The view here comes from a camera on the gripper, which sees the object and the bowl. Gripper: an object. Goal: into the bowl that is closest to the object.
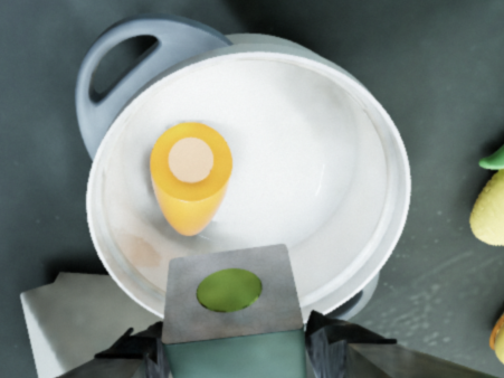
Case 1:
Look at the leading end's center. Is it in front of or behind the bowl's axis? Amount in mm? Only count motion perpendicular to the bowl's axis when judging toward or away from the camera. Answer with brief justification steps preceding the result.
Leading end at (231, 276), bowl at (246, 221)
Gap along the axis ≈ 29.5 mm
Pushed straight in, it lands at (227, 227)
Its miss has a component of 3.8 px away from the viewer
Scale that way ≈ 2.32 px/mm
Offset = 3.8 / 2.32 = 1.6 mm
Answer: 1.6 mm behind

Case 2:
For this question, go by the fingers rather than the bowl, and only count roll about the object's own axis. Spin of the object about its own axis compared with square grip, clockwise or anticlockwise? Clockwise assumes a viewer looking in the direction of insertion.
anticlockwise

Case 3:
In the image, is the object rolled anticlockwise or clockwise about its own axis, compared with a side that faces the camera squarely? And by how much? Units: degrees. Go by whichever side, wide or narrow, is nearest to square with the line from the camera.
5° anticlockwise

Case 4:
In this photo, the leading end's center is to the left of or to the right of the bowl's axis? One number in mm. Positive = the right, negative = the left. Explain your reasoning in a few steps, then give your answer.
Leading end at (231, 276), bowl at (246, 221)
Gap along the axis ≈ 29.5 mm
Pushed straight in, it lands at (227, 227)
Its miss has a component of 19.2 px to the left
Scale that way ≈ 2.74 px/mm
Offset = 19.2 / 2.74 = 7.0 mm
Answer: -7.0

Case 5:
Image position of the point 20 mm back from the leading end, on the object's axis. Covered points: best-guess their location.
(233, 319)

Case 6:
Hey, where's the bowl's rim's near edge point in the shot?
(231, 58)

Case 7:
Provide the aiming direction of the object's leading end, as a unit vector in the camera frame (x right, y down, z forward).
[0.02, -0.63, 0.78]
